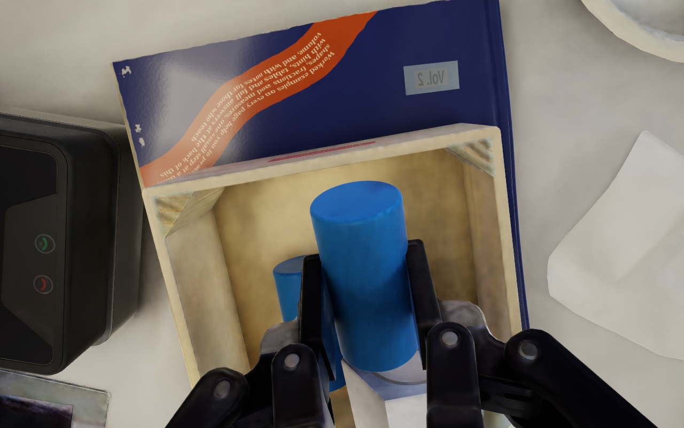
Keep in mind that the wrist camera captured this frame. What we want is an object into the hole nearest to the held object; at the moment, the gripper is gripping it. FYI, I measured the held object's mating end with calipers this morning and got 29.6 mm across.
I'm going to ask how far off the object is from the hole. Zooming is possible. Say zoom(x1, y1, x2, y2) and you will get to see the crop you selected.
zoom(260, 88, 600, 428)
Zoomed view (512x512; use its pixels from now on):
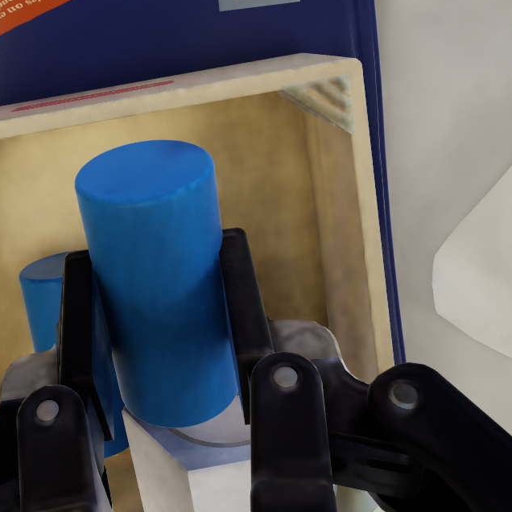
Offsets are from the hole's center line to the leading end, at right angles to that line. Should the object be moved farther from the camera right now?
Yes
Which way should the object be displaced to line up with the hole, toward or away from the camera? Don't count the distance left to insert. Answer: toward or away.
away
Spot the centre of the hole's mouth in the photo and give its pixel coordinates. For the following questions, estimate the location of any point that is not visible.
(225, 390)
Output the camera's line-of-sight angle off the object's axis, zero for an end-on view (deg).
48
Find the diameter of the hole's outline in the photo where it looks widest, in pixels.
137
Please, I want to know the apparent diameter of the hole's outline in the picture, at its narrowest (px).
96
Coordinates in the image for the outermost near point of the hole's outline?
(236, 442)
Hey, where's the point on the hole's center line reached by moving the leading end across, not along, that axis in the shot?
(222, 368)
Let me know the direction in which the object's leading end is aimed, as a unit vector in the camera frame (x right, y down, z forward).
[0.17, 0.88, 0.45]
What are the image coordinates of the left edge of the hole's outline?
(158, 399)
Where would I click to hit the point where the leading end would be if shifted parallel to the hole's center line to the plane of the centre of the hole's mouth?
(183, 407)
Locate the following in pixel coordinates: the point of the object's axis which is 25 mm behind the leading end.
(165, 303)
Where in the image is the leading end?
(180, 384)
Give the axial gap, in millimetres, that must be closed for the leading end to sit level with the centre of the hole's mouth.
7 mm
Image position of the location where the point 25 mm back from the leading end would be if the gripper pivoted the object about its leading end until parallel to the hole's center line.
(165, 302)
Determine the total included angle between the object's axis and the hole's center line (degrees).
1
